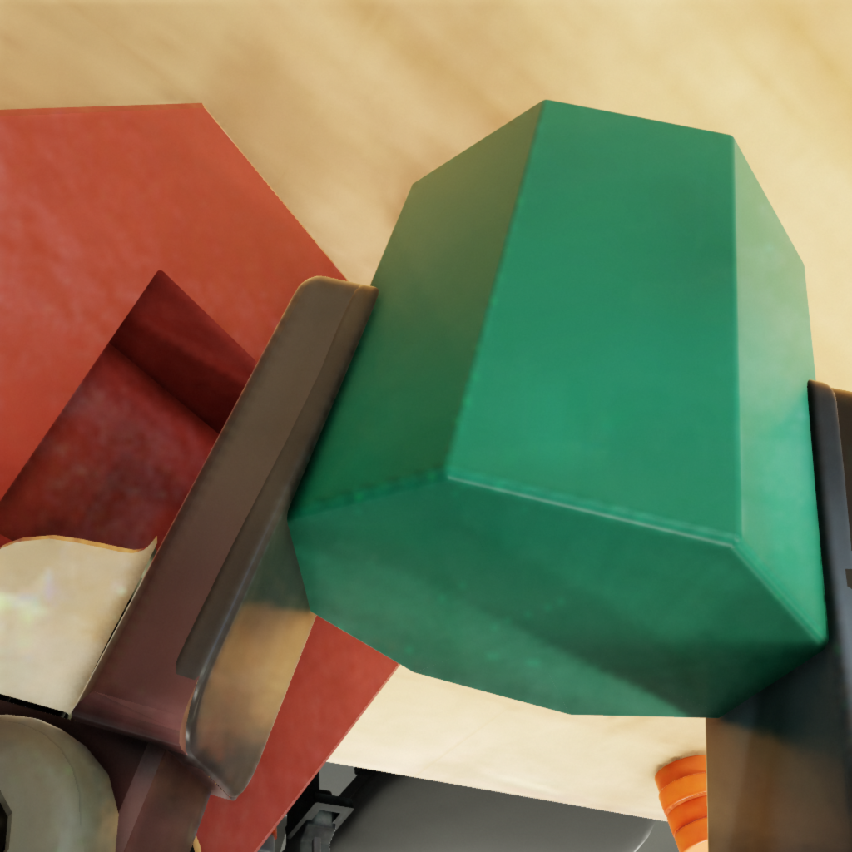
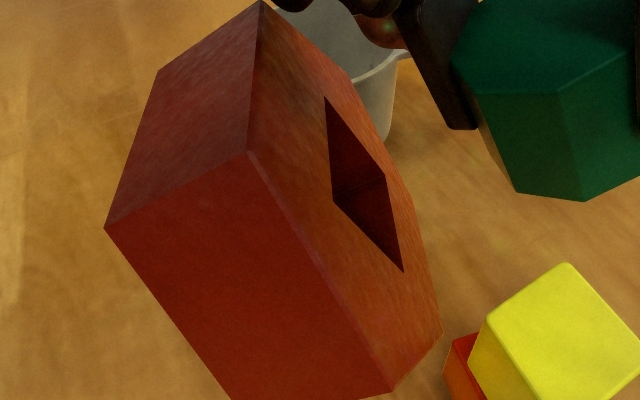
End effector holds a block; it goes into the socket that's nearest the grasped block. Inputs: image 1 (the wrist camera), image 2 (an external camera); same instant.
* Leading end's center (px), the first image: (408, 468)
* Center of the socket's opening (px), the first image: (202, 471)
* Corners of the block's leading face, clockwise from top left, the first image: (397, 287), (493, 384), (421, 679), (279, 595)
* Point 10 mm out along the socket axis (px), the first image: (253, 462)
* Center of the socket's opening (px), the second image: (364, 184)
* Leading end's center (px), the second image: (483, 129)
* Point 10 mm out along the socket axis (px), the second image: (397, 170)
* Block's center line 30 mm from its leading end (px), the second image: (610, 58)
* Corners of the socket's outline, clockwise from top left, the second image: (323, 95), (385, 174), (404, 274), (332, 201)
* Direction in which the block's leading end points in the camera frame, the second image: [-0.83, 0.48, 0.28]
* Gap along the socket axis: 33.8 mm
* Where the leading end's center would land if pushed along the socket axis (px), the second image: (360, 184)
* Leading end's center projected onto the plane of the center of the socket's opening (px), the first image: (203, 497)
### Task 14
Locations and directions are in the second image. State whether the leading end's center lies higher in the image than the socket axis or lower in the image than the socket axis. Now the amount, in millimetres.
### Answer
Higher, 0.7 mm
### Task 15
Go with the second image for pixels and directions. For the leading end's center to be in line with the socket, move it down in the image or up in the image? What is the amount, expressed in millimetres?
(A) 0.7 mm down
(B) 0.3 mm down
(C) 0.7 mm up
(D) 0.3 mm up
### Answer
A
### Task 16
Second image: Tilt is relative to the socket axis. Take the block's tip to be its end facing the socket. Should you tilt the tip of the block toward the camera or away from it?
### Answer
away
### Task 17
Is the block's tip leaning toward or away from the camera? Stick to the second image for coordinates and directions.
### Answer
It's leaning toward the camera.
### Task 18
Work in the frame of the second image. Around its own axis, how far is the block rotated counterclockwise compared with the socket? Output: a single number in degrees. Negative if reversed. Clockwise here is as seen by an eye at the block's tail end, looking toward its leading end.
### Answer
0
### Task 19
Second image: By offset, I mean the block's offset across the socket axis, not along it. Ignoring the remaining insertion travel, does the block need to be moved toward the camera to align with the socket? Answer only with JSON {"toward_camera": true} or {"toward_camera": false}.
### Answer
{"toward_camera": false}
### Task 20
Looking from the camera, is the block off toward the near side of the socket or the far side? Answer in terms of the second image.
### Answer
Near side
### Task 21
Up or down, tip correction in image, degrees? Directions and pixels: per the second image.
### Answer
Up 6°
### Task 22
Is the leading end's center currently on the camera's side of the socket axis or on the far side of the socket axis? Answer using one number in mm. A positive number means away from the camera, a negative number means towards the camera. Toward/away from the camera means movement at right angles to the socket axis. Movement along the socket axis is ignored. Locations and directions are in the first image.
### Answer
-0.5
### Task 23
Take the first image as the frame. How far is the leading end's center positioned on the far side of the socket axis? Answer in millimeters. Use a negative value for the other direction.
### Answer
-0.5
